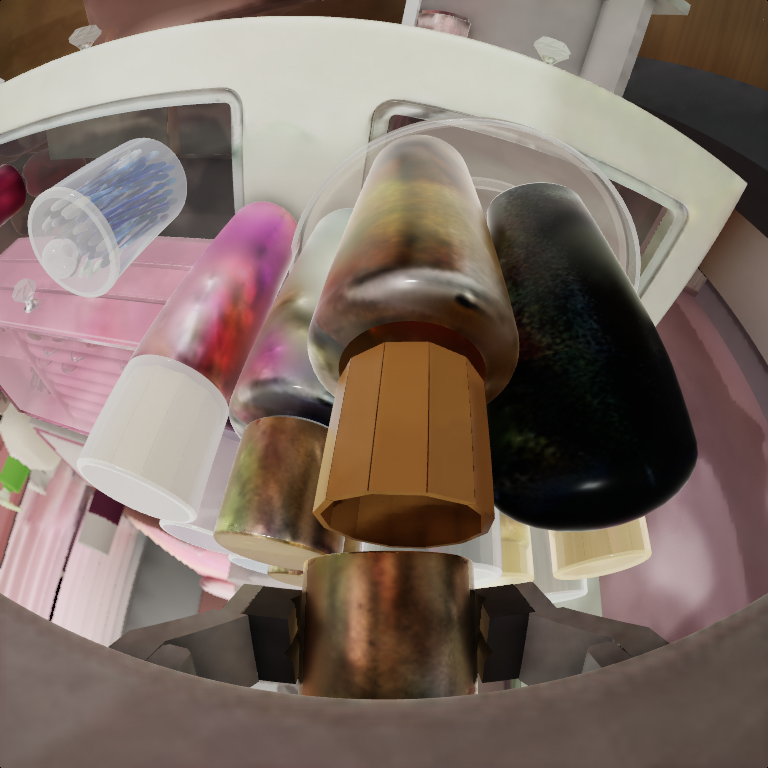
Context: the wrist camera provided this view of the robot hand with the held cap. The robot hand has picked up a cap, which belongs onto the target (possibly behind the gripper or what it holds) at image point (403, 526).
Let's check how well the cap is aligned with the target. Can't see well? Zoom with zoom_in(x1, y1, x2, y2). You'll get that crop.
zoom_in(290, 410, 620, 740)
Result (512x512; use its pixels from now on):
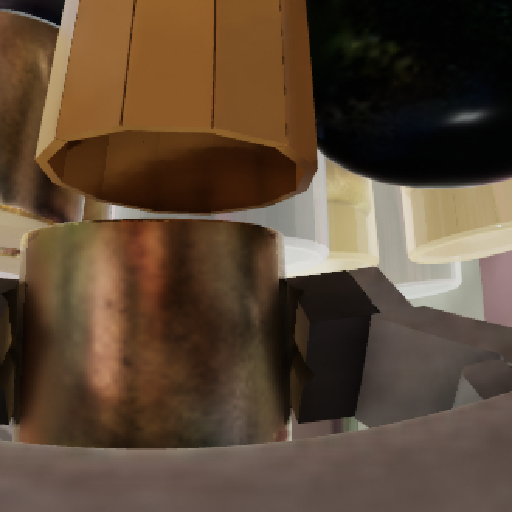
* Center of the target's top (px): (176, 180)
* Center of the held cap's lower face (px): (152, 245)
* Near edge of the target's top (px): (182, 126)
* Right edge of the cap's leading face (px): (281, 240)
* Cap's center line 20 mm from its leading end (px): (153, 372)
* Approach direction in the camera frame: [0.07, -0.77, 0.64]
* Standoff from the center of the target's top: 4.0 mm
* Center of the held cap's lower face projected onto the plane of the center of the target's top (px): (154, 221)
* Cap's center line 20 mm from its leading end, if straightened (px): (142, 371)
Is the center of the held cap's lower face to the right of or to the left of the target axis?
Left
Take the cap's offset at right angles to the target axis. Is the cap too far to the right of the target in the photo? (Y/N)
N
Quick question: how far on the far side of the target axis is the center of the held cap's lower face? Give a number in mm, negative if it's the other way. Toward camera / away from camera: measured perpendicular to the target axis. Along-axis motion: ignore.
21.9
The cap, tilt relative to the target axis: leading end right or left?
Left
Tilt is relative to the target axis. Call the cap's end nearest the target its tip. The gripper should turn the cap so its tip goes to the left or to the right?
So the tip goes to the right.
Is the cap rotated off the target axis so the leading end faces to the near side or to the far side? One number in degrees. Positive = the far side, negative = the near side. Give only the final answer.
-1.2
